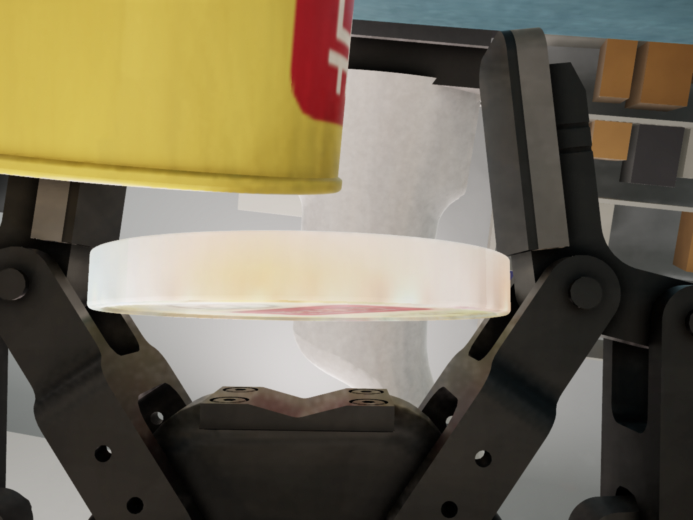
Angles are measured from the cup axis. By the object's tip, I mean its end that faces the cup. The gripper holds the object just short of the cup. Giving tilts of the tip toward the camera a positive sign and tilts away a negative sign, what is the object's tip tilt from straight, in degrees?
-17°
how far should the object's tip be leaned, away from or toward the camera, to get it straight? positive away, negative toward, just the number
-17°
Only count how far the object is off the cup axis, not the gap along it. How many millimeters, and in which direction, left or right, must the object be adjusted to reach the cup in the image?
27.9 mm, left
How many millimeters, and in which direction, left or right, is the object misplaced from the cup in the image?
27.9 mm, right
